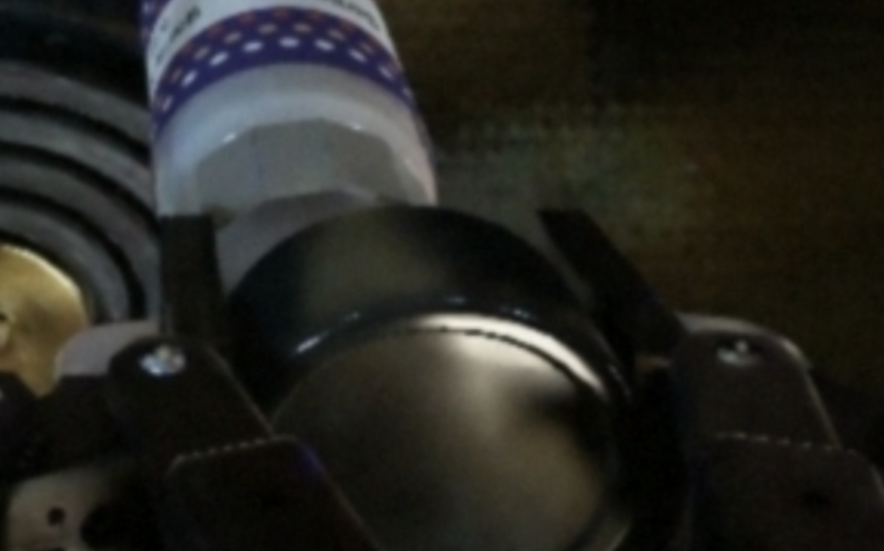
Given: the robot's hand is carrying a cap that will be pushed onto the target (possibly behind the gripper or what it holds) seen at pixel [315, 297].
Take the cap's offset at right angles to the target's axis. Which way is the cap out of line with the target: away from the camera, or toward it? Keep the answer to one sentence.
It is out of line toward the camera.
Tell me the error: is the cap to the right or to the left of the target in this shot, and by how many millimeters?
To the right, 8 millimeters
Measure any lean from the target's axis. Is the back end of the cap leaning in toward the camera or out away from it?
toward
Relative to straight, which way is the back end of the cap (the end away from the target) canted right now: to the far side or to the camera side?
Camera side
